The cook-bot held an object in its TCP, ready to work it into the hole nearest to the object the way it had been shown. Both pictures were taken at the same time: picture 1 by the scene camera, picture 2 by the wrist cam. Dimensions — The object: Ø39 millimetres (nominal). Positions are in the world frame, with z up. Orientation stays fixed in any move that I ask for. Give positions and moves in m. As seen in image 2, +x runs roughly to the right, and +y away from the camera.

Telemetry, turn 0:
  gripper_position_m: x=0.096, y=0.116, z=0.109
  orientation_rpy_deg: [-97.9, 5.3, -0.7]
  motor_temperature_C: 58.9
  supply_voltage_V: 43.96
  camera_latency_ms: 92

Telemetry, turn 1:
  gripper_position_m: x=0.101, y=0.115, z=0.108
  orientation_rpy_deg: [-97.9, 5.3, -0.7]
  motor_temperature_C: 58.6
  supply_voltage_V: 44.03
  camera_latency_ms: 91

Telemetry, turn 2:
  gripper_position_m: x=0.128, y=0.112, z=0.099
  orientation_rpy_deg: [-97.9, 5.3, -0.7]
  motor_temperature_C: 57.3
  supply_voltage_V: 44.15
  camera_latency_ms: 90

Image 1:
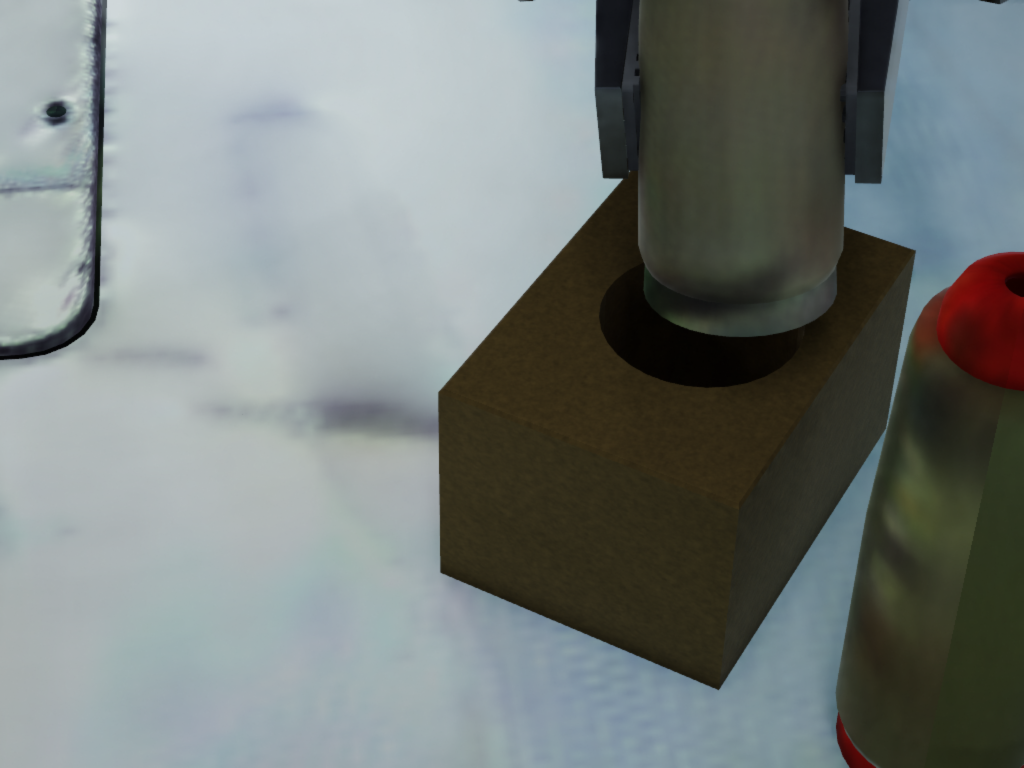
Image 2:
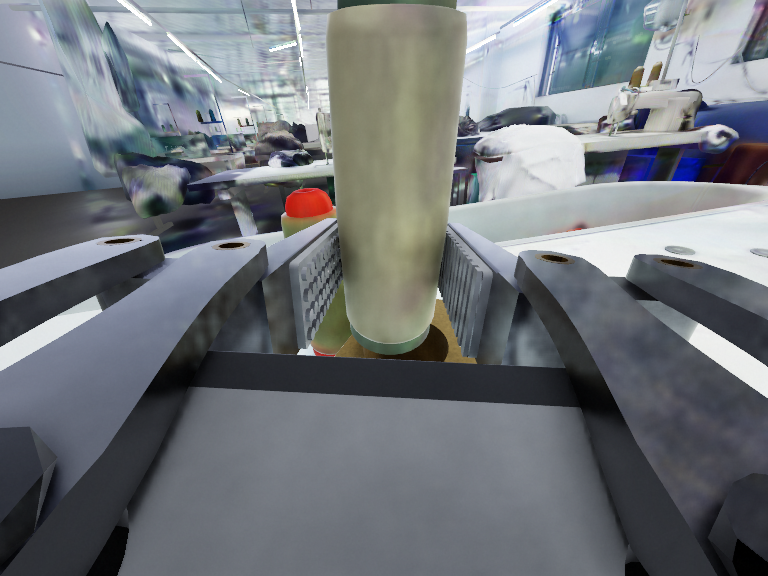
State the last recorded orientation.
[-97.9, 5.3, -0.7]
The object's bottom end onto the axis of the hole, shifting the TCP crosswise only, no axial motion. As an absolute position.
x=0.135, y=0.109, z=0.099
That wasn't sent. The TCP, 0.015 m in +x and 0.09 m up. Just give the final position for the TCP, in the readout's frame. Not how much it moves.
x=0.143, y=0.112, z=0.189
